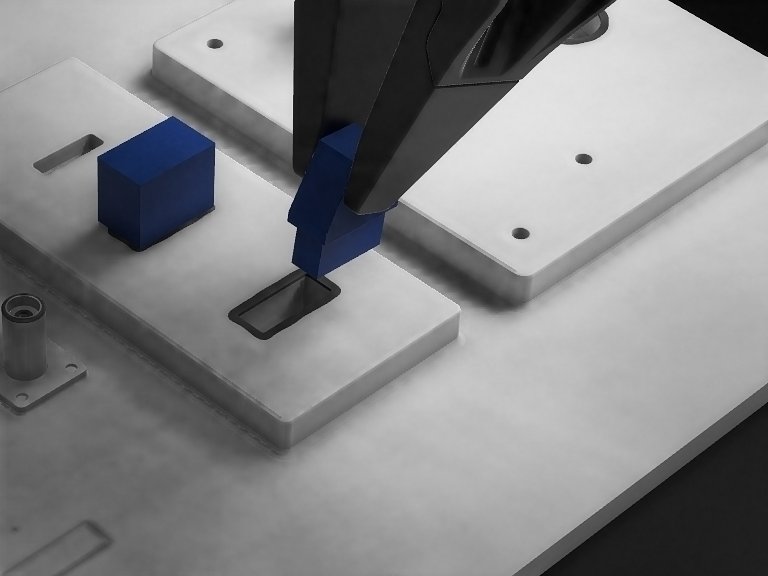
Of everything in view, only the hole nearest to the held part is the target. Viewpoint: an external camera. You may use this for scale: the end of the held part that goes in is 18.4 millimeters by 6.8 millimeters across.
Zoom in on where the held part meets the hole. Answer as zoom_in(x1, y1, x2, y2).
zoom_in(190, 50, 510, 370)
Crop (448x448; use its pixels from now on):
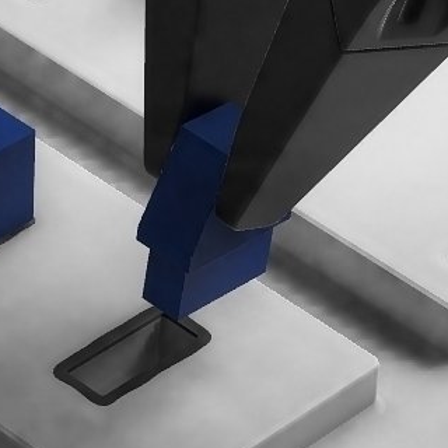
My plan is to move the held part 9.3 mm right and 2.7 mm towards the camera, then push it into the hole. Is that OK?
Not yet. That move goes the wrong way. Tilt the held part's upper end 5° left and 2° towards the camera, pivoting on its leading end. Move the held part 9.3 mm left and 2.7 mm towards the camera. Then guide it straight in.
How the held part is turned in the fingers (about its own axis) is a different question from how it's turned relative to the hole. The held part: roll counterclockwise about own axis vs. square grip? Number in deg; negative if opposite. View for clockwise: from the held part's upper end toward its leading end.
1
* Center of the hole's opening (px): (133, 353)
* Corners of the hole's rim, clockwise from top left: (64, 371), (163, 311), (200, 336), (102, 397)
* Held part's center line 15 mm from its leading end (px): (219, 197)
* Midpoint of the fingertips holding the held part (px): (217, 204)
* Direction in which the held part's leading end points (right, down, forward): [-0.15, 0.78, 0.60]
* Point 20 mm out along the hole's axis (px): (138, 242)
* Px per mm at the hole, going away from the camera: 4.6
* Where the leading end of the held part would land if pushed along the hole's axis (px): (200, 345)
